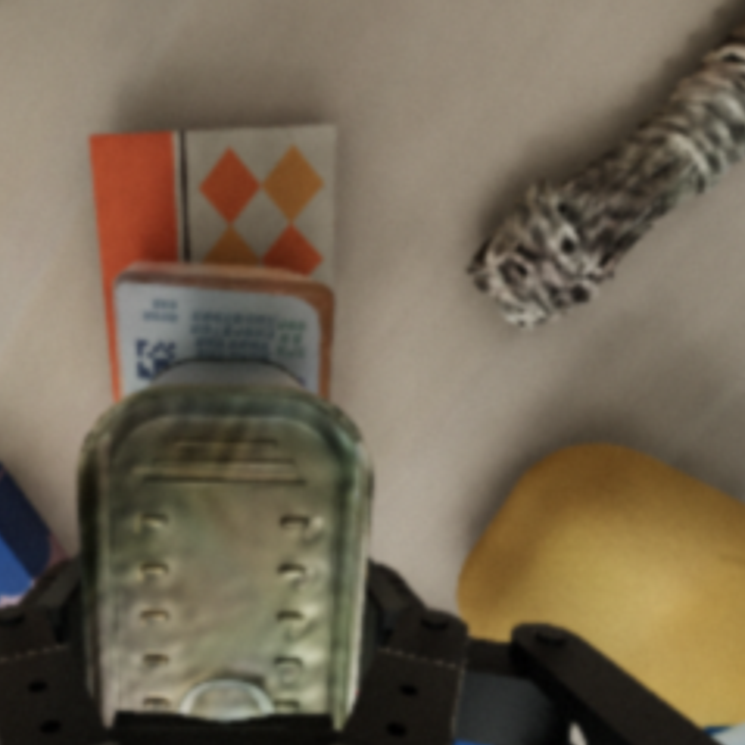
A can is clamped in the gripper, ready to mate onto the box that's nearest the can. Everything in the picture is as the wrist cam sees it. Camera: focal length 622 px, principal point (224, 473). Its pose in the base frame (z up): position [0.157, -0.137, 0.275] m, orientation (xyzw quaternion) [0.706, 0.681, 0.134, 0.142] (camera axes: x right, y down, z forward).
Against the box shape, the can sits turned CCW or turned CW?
CW
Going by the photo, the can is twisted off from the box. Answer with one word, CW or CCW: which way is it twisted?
CW
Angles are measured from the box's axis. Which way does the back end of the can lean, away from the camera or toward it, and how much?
Toward the camera, 7 degrees.
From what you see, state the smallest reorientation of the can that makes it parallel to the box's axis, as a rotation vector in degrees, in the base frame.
[0, 7, 0]
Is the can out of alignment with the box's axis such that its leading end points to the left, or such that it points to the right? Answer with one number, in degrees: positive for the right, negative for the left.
0
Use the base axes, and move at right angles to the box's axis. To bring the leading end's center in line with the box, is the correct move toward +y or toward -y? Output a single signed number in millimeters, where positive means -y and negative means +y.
0.6
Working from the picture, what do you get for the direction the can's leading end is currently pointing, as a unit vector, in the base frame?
[0.12, -0.01, -0.99]
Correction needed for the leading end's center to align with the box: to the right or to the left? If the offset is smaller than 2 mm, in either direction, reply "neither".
neither
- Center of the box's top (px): (223, 443)
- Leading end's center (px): (224, 506)
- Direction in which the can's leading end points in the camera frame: [0.00, -0.27, 0.96]
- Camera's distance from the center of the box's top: 26.2 cm
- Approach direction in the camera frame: [0.00, -0.38, 0.92]
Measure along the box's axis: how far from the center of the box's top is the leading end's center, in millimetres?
Can't tell exactly from this far: about 59 to 86 mm. A closer look would settle it.
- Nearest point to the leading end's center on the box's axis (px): (222, 508)
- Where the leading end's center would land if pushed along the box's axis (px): (224, 442)
